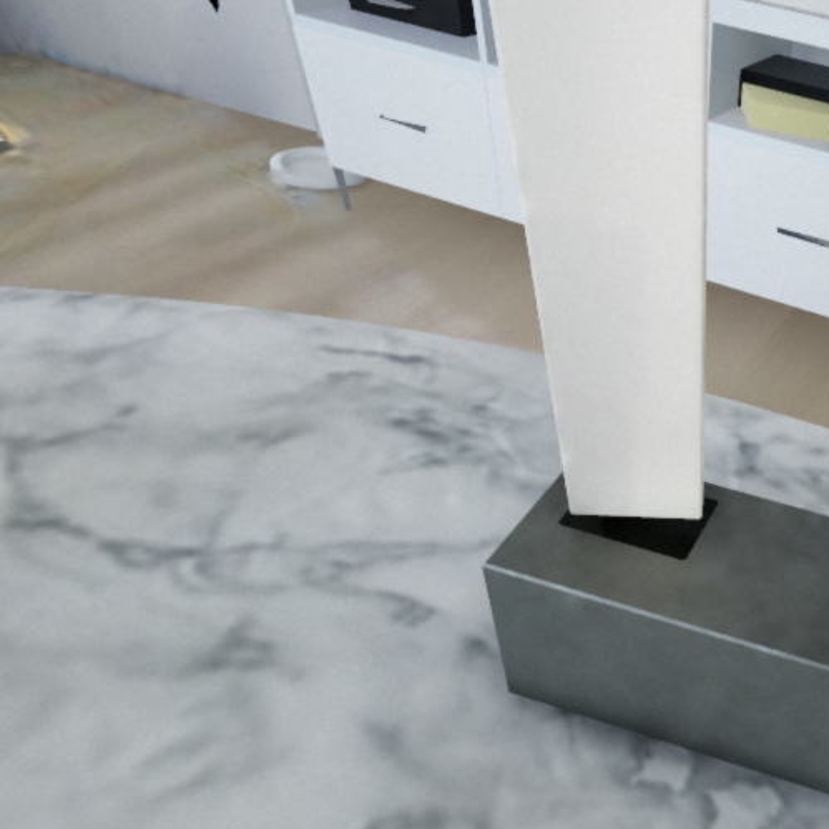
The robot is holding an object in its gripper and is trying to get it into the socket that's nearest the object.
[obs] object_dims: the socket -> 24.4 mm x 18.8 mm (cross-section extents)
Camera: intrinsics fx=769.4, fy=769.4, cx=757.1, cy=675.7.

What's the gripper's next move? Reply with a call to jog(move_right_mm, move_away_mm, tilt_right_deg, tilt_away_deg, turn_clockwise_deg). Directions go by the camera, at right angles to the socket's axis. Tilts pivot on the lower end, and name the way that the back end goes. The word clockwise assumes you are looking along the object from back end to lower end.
jog(0.1, -4.1, 3, 2, 19)
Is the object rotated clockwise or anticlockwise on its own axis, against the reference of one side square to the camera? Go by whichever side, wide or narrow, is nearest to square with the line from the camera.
Clockwise
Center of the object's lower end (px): x=639, y=487
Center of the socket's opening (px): x=640, y=512
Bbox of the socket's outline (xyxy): [556, 468, 719, 561]
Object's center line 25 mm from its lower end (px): x=631, y=360
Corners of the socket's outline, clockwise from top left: x=601, y=468, x=719, y=501, x=685, y=561, x=556, y=523
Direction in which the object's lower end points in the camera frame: [-0.06, 0.63, 0.78]
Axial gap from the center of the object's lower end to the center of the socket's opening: 2.5 mm
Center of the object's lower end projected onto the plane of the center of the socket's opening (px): x=640, y=498
